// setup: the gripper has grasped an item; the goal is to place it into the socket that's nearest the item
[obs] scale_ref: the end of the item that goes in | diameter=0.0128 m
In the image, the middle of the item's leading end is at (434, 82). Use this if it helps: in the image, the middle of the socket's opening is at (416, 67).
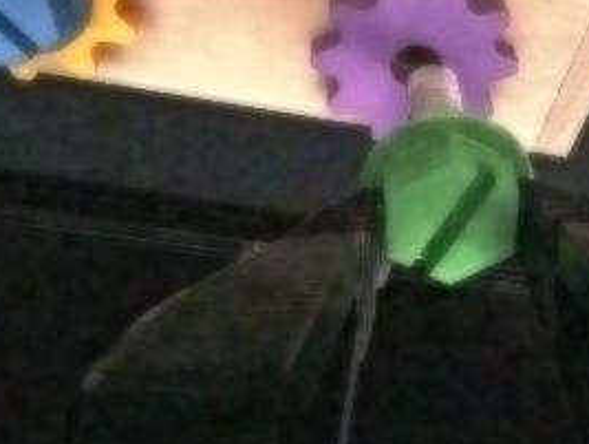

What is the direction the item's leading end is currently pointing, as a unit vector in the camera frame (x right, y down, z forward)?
[-0.04, -0.47, 0.88]
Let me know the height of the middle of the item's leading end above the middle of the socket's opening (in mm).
7.2
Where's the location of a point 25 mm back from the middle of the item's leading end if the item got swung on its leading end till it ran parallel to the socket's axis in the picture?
(444, 147)
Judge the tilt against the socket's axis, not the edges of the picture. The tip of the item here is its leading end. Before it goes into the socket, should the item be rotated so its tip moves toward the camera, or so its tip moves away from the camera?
It should be rotated so its tip moves toward the camera.
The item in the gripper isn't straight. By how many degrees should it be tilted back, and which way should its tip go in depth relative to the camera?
9°, tip toward the camera
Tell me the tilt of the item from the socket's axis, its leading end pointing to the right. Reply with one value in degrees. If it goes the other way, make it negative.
0
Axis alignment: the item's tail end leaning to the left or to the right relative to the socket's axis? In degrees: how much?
0°
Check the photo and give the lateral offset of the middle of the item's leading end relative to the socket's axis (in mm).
4.1
